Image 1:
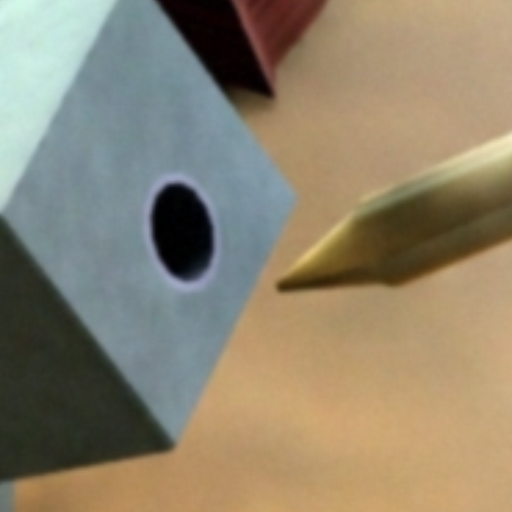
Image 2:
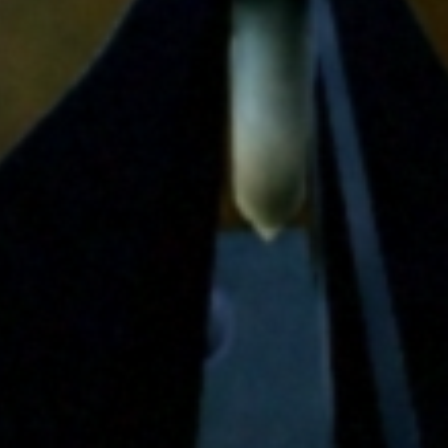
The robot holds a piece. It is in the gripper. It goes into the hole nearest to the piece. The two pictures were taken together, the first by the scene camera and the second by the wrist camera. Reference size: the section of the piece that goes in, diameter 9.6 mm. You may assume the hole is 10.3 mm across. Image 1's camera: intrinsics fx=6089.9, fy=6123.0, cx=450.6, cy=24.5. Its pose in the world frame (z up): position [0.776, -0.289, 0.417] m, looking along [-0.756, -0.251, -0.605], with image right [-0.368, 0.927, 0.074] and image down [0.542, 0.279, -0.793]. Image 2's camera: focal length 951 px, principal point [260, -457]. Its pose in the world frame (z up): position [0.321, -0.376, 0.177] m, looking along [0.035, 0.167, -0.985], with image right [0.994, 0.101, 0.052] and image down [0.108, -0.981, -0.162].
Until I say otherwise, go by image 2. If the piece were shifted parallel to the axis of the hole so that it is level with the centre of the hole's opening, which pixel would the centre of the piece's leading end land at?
[253, 299]
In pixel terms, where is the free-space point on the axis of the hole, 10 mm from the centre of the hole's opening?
[201, 280]
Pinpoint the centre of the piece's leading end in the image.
[268, 236]
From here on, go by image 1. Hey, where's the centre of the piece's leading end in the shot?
[279, 286]
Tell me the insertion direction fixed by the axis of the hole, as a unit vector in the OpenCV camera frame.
[-0.80, 0.18, 0.57]
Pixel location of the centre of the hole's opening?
[182, 232]
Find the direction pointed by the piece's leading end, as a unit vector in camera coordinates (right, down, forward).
[-0.79, 0.35, 0.50]
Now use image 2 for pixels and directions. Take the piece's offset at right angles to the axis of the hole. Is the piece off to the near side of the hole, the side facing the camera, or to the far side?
far
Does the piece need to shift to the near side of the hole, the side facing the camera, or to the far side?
near
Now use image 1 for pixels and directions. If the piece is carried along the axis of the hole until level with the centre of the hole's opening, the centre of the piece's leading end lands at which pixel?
[161, 310]
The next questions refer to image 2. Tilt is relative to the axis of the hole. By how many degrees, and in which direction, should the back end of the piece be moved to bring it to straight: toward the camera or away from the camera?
8°, away from the camera
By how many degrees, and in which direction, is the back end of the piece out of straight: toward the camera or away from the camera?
8°, toward the camera
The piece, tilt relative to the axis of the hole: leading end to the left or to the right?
Right
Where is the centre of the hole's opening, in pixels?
[192, 321]
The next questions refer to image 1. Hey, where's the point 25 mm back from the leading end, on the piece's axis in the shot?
[478, 201]
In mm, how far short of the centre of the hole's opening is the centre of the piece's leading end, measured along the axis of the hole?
15 mm
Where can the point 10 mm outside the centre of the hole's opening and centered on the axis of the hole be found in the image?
[259, 215]
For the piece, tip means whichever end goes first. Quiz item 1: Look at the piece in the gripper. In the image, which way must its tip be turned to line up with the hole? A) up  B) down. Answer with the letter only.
A
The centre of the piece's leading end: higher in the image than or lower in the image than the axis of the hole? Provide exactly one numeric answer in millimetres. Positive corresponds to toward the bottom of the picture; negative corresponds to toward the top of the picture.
7
